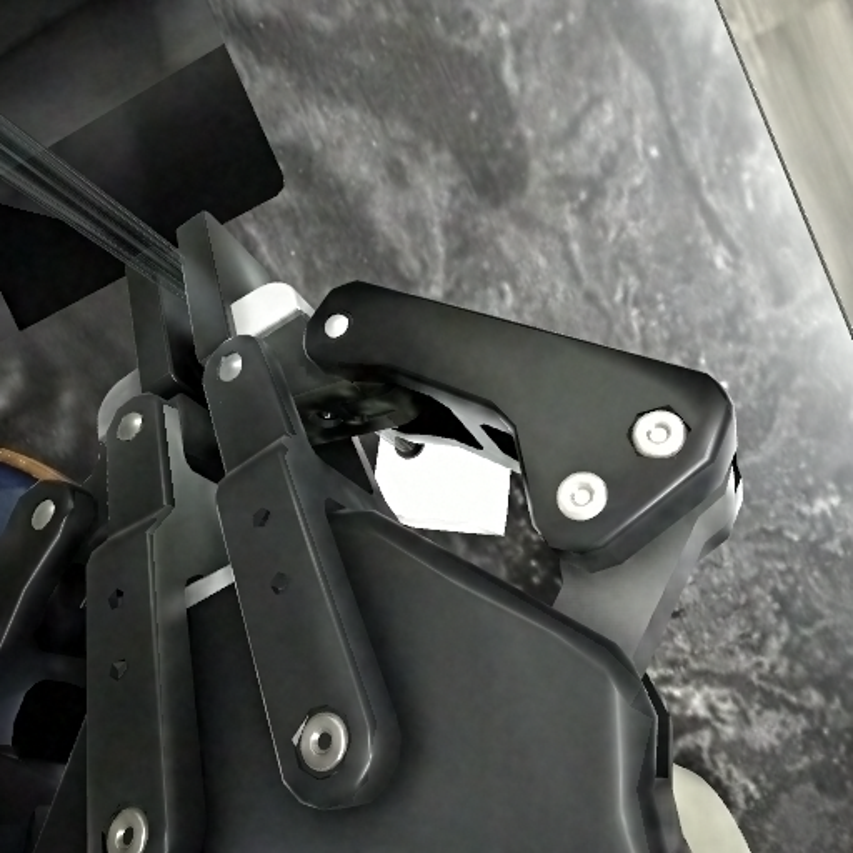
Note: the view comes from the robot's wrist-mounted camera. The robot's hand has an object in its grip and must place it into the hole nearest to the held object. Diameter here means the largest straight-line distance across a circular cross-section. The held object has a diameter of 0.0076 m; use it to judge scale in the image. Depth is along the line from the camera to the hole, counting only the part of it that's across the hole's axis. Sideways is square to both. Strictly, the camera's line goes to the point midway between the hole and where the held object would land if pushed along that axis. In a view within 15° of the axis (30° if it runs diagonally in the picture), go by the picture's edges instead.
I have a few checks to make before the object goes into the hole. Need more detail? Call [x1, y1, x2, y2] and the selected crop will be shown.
[320, 370, 490, 540]
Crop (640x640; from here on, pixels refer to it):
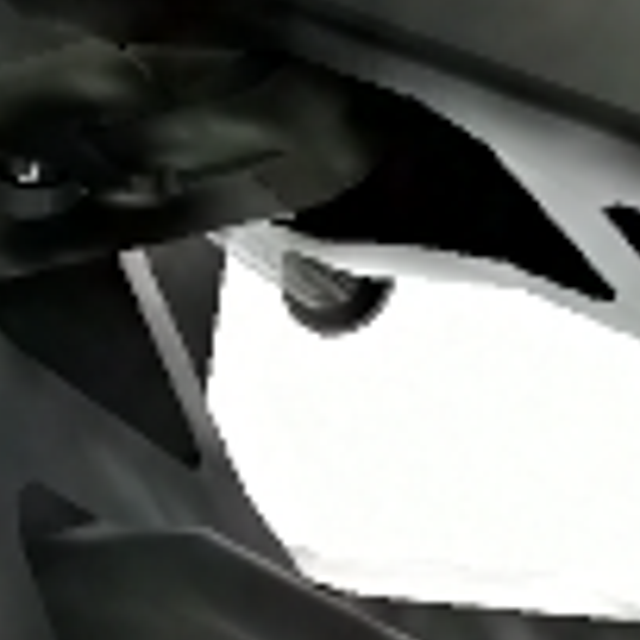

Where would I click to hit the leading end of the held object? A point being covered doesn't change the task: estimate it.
[327, 268]

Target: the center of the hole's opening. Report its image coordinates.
[338, 274]

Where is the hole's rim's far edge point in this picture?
[296, 250]

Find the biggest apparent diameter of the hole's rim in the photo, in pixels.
109

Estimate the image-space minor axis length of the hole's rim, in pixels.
97

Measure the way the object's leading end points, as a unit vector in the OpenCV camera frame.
[0.37, 0.30, 0.88]

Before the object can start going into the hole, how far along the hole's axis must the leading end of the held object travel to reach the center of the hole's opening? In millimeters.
7.3 mm

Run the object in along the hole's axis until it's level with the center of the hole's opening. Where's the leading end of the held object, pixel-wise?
[358, 286]

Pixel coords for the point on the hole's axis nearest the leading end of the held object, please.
[306, 256]

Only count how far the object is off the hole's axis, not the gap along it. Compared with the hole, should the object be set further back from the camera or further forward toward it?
Further back

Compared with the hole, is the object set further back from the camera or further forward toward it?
Further forward

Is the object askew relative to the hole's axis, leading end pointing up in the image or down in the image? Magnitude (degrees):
Can't tell exactly from this view: probably between 17° up and 23° down. I'd look again from closer, or from another side.

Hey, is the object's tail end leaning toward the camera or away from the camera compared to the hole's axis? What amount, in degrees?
Hard to tell from this view: probably between 9° toward and 32° away. A closer look or another angle would help.

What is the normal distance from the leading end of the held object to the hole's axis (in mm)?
2.4
